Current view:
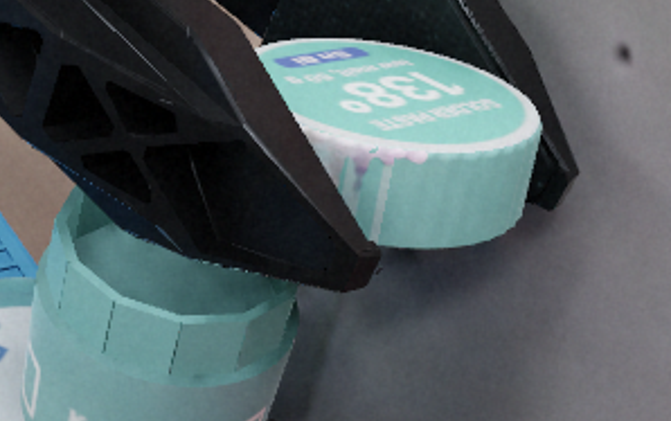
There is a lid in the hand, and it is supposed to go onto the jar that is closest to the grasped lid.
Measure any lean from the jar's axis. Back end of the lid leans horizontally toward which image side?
Left
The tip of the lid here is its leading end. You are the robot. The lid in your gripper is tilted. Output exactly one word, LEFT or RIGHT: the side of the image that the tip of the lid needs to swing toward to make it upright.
LEFT
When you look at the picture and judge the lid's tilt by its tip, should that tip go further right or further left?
The tip should go further left.
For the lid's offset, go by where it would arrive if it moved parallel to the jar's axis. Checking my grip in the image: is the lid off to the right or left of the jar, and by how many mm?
Right, 20.5 mm
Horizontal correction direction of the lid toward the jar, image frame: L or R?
L
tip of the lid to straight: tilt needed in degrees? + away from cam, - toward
+10°
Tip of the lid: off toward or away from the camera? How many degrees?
Toward, 10°
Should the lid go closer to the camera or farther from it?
Closer
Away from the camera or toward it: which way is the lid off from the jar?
away
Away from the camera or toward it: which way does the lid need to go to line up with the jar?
toward
